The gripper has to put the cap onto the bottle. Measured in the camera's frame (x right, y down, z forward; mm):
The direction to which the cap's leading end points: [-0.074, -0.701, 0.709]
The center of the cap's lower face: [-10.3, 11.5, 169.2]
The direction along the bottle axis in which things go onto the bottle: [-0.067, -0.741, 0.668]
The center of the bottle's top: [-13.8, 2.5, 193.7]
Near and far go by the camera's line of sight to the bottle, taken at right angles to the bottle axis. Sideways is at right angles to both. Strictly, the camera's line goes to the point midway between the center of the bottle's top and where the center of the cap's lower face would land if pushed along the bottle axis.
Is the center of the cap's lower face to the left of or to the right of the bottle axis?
right
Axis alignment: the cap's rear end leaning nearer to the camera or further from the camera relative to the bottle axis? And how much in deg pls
nearer, 3°
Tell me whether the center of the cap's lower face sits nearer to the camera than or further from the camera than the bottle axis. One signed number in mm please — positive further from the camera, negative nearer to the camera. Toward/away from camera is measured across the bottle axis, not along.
-12.3
